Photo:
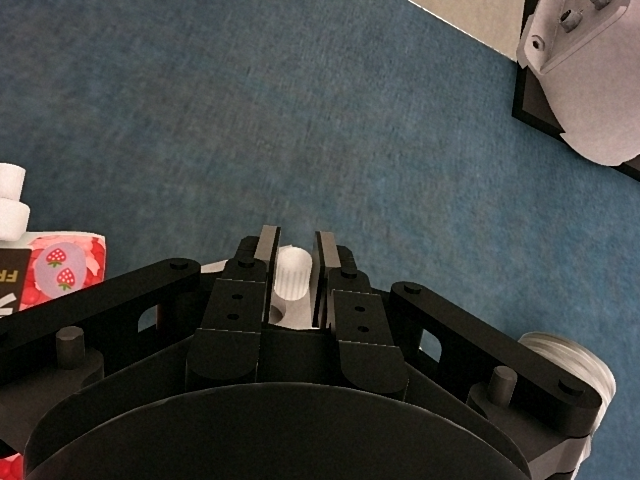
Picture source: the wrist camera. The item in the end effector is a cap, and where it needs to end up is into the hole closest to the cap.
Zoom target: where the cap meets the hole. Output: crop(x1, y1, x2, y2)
crop(220, 240, 350, 370)
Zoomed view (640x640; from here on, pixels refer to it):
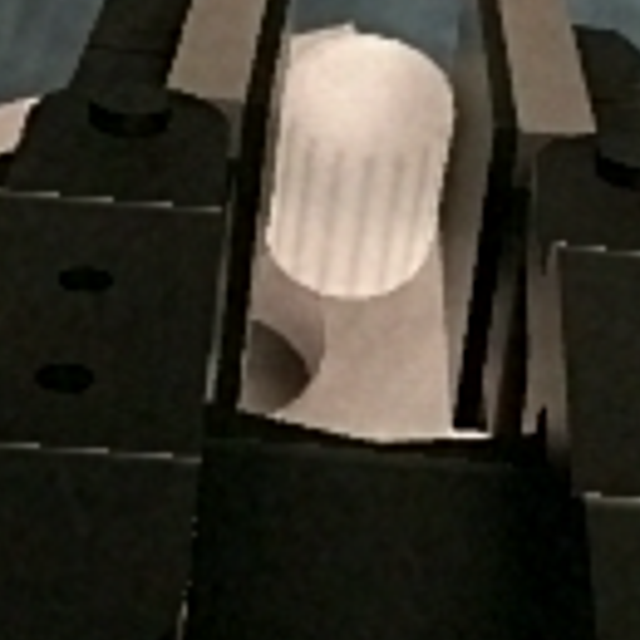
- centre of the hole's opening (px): (222, 333)
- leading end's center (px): (346, 242)
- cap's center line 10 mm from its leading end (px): (358, 160)
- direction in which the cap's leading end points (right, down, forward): [-0.14, 0.72, 0.68]
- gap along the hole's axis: 19.0 mm
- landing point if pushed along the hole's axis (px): (324, 361)
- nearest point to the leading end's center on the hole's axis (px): (236, 213)

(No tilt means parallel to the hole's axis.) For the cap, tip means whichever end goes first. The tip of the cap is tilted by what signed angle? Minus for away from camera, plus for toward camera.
+7°

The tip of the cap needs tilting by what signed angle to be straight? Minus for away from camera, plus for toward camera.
-7°

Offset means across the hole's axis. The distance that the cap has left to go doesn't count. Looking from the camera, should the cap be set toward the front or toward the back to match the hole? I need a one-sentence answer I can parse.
It should be set toward the back.
